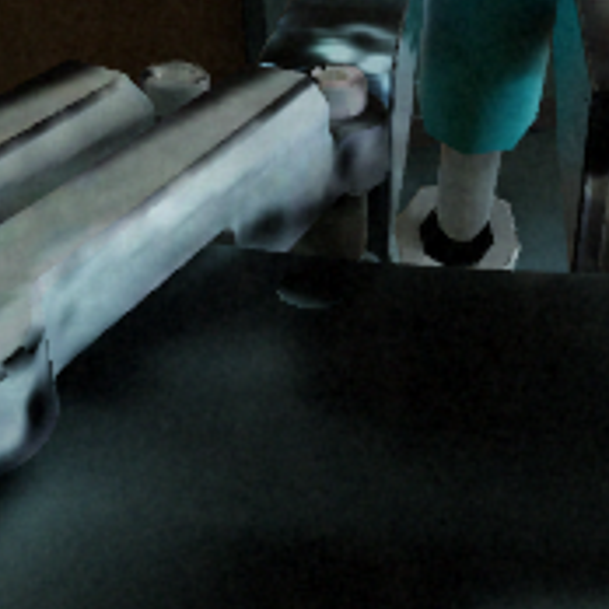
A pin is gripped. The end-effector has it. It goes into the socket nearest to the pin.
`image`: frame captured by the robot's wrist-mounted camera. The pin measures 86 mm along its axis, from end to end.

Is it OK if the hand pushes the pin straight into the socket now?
No. Swing the pin's top 5° toward the camera, pivoting on its bottom. Then slide it straight in.

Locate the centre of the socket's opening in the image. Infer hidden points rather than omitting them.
(456, 234)

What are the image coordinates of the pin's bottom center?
(460, 229)

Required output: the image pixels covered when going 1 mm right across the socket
5.4

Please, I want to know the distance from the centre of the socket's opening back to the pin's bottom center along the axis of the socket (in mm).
2 mm

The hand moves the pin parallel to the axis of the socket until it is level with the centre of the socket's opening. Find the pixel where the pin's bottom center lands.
(459, 233)

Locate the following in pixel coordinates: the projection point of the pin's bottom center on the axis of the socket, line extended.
(456, 230)

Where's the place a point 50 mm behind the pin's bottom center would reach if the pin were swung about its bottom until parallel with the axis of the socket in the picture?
(480, 97)
